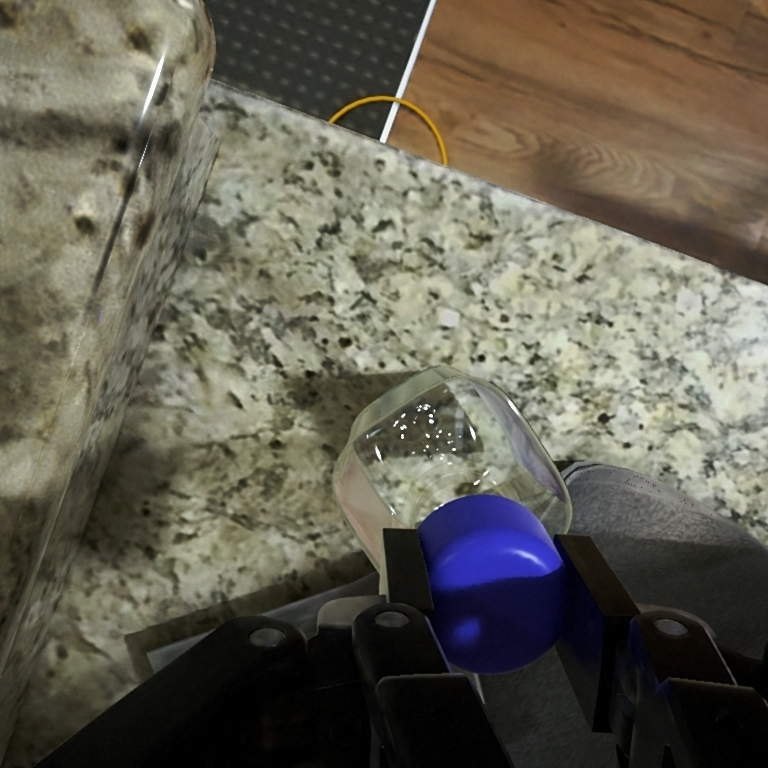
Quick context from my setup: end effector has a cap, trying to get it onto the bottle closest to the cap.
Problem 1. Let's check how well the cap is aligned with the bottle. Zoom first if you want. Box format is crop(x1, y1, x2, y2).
crop(380, 450, 600, 670)
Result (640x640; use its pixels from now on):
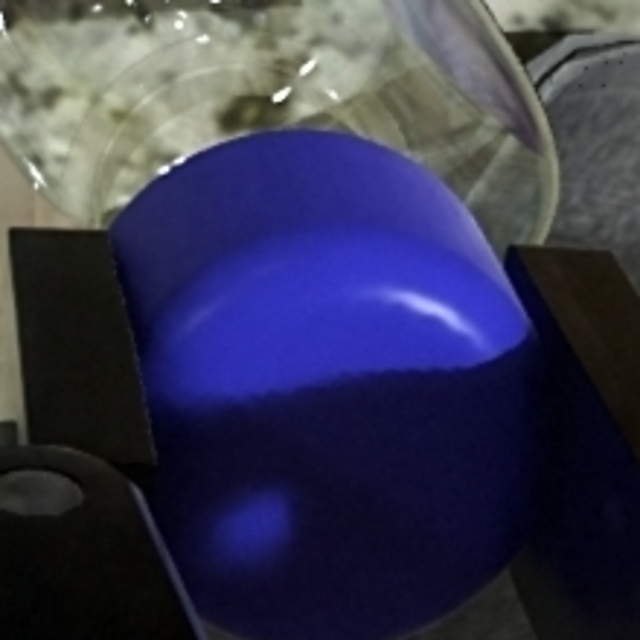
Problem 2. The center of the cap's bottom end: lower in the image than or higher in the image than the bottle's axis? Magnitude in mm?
0 mm
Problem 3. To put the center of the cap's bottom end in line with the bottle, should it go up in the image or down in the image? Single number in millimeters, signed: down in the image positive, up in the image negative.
0
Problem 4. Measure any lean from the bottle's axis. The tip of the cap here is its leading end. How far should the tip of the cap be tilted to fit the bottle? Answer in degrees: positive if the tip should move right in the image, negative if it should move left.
+4°
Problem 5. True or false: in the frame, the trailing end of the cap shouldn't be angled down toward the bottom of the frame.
True
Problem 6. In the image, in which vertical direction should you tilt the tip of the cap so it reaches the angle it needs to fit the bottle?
Down
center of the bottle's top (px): [253, 248]
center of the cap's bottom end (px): [287, 329]
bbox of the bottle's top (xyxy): [98, 94, 410, 401]
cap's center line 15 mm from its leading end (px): [325, 432]
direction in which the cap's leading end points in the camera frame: [-0.05, -0.24, 0.97]
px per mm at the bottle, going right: 12.2
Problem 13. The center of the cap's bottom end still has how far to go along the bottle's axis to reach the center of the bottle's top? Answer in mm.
Hard to tell from nearly end-on: about 15 to 36 mm. A side view would settle it.
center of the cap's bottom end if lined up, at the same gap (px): [281, 324]
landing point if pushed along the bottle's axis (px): [259, 253]
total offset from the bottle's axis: 1 mm
